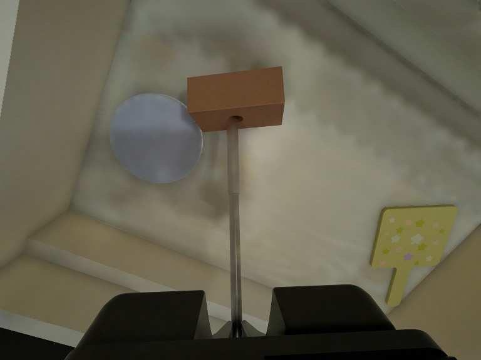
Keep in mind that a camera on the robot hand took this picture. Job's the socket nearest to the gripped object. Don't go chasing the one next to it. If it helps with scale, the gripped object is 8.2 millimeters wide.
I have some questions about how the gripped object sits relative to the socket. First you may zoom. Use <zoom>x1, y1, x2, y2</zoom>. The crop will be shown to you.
<zoom>200, 80, 300, 180</zoom>
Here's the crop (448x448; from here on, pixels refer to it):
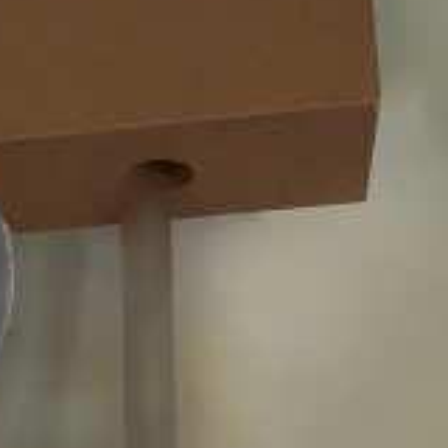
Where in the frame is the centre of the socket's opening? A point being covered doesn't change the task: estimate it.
(159, 175)
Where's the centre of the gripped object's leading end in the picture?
(145, 209)
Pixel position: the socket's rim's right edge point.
(194, 174)
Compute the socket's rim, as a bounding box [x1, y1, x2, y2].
[124, 159, 194, 190]
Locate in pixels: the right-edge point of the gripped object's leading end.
(170, 209)
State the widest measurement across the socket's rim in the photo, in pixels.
70 px
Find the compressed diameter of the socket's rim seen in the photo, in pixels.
31 px
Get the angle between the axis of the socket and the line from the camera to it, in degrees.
65 degrees
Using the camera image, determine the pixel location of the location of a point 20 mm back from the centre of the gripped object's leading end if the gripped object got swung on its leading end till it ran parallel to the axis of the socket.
(150, 327)
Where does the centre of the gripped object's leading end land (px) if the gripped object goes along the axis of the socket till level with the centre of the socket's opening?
(145, 192)
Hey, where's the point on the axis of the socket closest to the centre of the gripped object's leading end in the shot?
(159, 193)
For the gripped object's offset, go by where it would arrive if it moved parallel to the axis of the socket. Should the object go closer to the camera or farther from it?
Closer
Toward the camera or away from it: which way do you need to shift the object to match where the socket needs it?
Toward
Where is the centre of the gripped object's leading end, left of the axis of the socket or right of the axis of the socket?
left
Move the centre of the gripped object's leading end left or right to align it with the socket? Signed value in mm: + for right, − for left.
2.4
